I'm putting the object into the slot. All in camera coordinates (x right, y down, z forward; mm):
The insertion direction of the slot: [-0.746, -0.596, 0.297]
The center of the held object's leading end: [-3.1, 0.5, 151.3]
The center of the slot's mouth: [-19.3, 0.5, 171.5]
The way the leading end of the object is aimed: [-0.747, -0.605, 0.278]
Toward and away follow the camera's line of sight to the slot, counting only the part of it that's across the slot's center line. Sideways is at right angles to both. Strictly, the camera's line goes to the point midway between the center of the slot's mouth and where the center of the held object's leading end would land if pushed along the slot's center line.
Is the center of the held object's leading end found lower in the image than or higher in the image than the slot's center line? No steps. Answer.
higher

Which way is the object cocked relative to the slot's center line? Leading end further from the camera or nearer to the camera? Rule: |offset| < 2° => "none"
none

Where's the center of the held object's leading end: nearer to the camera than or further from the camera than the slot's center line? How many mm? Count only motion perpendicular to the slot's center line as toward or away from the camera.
16.0 mm nearer

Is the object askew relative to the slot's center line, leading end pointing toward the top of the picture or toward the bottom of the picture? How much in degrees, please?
0°
